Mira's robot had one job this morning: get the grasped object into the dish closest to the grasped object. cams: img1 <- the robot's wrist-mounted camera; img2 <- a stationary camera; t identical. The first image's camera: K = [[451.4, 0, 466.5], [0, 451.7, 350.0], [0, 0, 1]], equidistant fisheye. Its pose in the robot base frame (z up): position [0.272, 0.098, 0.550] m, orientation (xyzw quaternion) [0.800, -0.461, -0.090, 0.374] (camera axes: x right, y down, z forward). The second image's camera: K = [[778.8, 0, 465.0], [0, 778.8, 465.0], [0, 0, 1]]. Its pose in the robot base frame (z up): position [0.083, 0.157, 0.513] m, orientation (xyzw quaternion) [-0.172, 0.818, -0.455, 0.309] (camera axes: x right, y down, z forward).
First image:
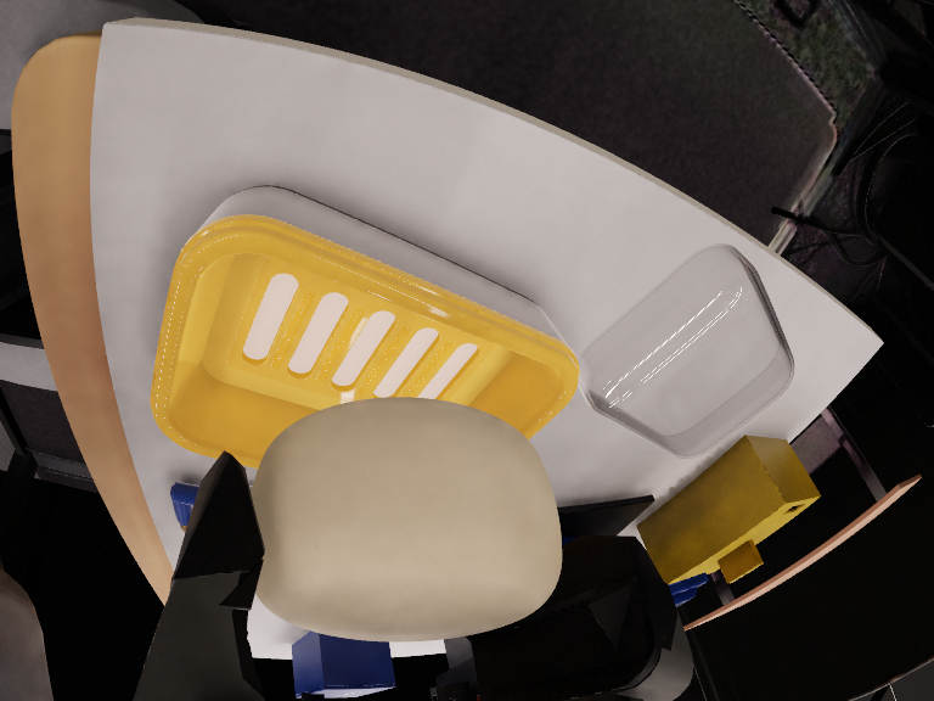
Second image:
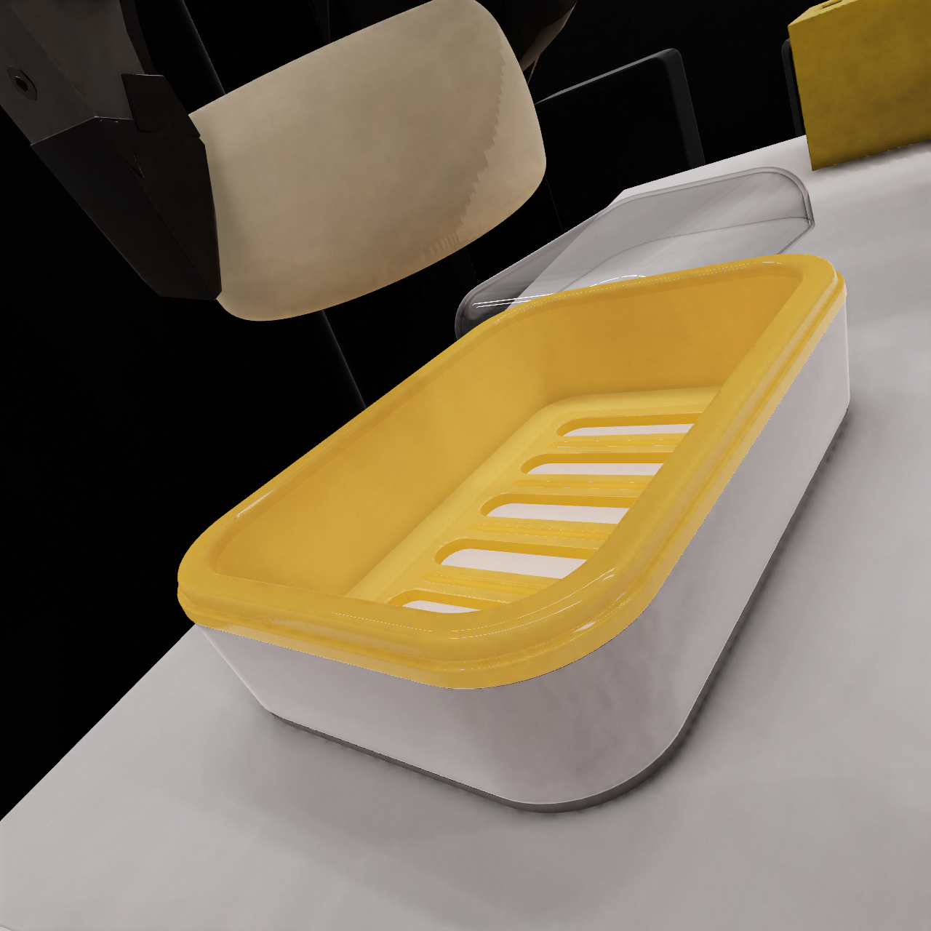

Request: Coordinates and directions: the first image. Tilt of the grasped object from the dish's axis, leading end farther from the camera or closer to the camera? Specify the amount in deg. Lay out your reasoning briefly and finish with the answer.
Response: Leading end at (401, 482)
30 mm back along its center line: (405, 604)
If it were straight, that would be at (420, 603)
The difference has a component of 0.6 px closer to the camera
At about 1.19 px/mm, that's 0.6 / 1.19 = 0.5 mm
Its tail end leans asin(0.5 / 30) = 1° that way, so its leading end points farther from the camera
=> 1° farther
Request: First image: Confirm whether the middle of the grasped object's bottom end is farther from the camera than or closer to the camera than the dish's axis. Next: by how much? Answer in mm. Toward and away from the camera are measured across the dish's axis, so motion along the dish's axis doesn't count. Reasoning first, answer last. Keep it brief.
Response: The first image: leading end at (401, 482), dish at (364, 413)
The second image: leading end at (387, 242), dish at (520, 396)
Let g be the gap along the axis, d the offset away from the first image's camera, and s the offset to the right in the first image
s ≈ 8.1 mm
In the first image it looks 16.9 mm out along the axis: 0.78 g + 0.63 d - 0.02 s = 16.9
In the second image it looks -13.9 mm across the axis (right is positive): 0.98 d + 0.18 s = -13.9
Solving: g = 34.5 mm, d = -15.7 mm
=> 15.7 mm closer
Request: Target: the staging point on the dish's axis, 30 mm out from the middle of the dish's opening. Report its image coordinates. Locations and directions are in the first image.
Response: (371, 498)
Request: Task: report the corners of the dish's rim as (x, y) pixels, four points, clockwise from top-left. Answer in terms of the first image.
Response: (207, 233), (584, 379), (451, 500), (161, 437)
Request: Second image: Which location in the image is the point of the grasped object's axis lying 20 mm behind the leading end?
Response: (340, 138)
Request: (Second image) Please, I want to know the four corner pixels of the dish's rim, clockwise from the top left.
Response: (168, 565), (514, 303), (825, 249), (537, 627)
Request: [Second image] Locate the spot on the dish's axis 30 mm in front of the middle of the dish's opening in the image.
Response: (467, 247)
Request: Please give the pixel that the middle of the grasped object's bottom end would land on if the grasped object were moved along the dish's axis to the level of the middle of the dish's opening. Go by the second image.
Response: (452, 402)
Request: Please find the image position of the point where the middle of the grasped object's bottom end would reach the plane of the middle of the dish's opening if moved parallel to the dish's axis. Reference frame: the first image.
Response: (388, 376)
